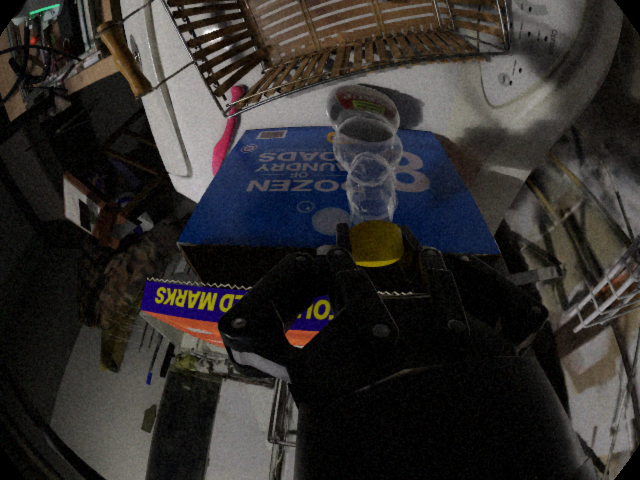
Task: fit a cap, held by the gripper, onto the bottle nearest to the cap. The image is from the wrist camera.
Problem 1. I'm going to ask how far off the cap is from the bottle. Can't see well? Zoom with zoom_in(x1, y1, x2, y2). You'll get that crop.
zoom_in(300, 170, 410, 280)
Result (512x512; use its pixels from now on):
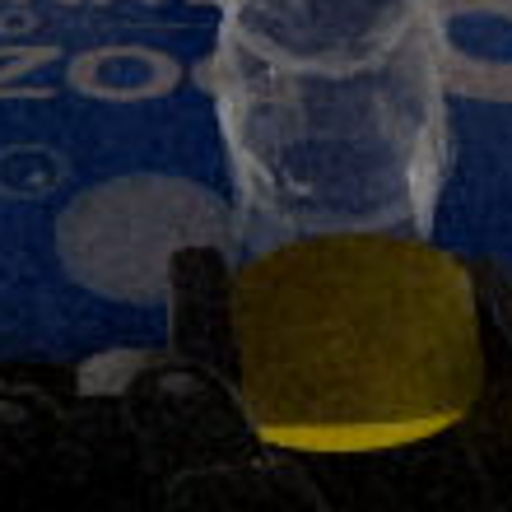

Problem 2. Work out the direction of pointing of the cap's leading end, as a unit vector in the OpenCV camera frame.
[0.01, -0.87, 0.49]

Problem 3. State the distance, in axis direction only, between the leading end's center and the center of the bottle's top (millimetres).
15.0 mm

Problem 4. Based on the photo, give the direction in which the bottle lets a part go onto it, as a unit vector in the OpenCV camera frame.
[0.08, -0.74, 0.67]

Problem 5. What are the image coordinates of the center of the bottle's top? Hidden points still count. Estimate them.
[336, 210]

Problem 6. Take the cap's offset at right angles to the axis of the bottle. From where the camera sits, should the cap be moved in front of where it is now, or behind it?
in front

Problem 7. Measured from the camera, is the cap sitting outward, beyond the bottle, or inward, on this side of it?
Outward

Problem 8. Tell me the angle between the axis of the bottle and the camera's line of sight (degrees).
42°

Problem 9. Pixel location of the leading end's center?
[343, 300]

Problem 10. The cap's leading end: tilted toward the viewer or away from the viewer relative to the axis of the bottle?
toward

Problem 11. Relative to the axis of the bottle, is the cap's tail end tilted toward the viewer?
no

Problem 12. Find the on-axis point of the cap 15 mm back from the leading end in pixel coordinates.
[353, 400]

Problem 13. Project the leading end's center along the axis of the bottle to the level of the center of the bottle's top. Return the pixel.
[337, 225]
